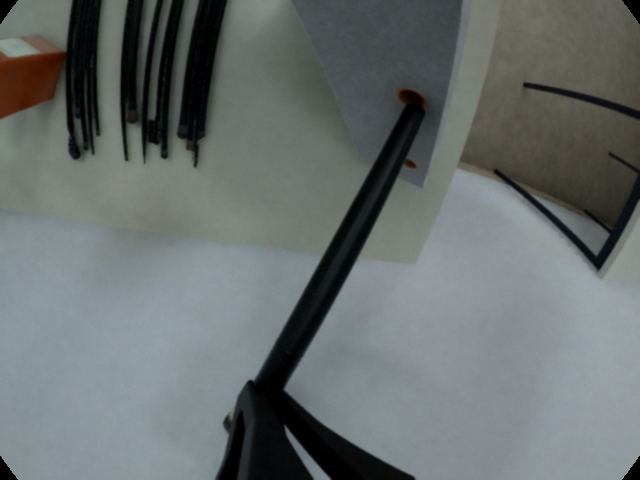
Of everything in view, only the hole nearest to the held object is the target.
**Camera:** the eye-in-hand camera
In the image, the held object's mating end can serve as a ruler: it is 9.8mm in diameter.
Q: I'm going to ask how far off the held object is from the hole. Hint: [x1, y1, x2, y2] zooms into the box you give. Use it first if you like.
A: [350, 60, 460, 170]
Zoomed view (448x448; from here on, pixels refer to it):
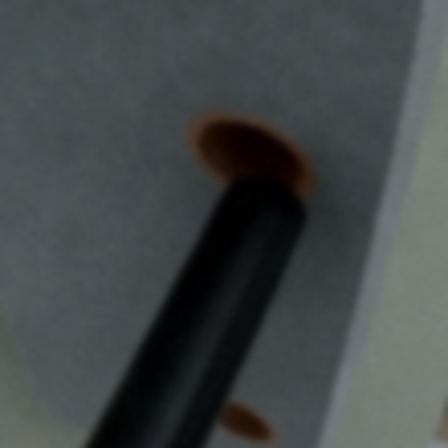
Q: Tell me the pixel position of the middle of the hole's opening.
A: [251, 159]
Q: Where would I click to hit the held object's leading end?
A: [270, 196]
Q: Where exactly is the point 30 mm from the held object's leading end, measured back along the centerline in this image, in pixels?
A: [154, 432]
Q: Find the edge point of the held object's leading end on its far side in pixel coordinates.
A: [260, 215]
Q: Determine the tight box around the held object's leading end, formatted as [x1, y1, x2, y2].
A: [229, 167, 311, 224]
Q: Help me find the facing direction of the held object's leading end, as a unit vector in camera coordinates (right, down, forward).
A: [0.47, -0.88, -0.05]
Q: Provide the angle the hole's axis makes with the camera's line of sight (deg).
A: 56°
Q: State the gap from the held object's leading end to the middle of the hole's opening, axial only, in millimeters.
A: 1 mm
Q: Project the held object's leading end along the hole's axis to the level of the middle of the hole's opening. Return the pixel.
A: [273, 189]
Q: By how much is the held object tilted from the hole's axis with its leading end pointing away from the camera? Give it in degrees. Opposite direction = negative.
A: 0
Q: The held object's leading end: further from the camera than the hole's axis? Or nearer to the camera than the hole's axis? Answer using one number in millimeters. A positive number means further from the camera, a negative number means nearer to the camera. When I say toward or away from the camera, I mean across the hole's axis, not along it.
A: 3
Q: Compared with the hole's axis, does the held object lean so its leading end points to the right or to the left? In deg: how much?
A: Right, 1°
